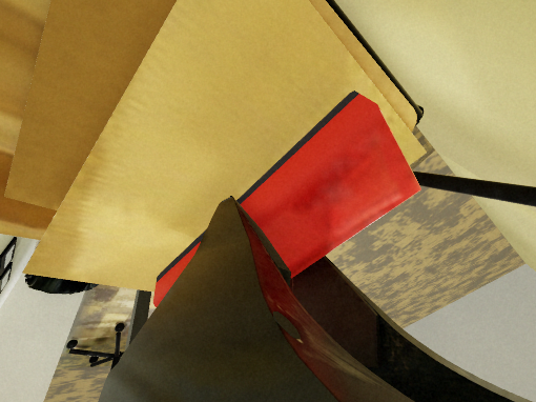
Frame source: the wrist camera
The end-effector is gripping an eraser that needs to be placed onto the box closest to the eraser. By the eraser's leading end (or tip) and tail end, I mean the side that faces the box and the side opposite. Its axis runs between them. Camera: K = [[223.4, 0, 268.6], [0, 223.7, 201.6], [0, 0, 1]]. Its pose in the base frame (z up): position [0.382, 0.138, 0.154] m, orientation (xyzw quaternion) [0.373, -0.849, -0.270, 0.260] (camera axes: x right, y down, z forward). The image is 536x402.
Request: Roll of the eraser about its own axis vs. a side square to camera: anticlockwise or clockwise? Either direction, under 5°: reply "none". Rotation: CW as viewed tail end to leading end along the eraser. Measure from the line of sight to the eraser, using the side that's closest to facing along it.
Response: Anticlockwise

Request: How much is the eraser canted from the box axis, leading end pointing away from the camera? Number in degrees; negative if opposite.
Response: 0

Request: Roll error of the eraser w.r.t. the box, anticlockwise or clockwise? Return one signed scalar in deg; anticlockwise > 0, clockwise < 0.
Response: -1

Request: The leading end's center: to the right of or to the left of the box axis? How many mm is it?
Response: Right, 19 mm

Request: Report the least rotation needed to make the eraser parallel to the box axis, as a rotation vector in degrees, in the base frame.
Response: [1, -1, 0]

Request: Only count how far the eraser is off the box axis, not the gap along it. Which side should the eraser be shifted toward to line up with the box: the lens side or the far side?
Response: the far side

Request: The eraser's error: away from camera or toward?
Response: Toward the camera.

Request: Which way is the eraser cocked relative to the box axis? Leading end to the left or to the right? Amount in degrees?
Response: Right, 1°

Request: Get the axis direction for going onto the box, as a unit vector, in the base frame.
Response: [0.00, 0.00, -1.00]

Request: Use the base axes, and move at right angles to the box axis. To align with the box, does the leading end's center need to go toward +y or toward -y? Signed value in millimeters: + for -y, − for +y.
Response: -21

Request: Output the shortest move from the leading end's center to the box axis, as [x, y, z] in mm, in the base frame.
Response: [1.3, 21.3, 0.0]

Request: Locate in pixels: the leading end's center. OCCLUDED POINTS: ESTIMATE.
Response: [270, 220]

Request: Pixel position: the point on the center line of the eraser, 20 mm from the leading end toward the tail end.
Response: [278, 248]

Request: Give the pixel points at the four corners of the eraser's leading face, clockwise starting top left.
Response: [160, 270], [348, 91], [393, 163], [228, 288]

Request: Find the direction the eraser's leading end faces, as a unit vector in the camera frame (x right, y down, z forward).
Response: [-0.22, -0.66, 0.72]

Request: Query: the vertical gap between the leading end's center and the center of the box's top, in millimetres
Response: 27 mm

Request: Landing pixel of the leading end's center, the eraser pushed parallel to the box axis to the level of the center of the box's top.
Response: [260, 192]
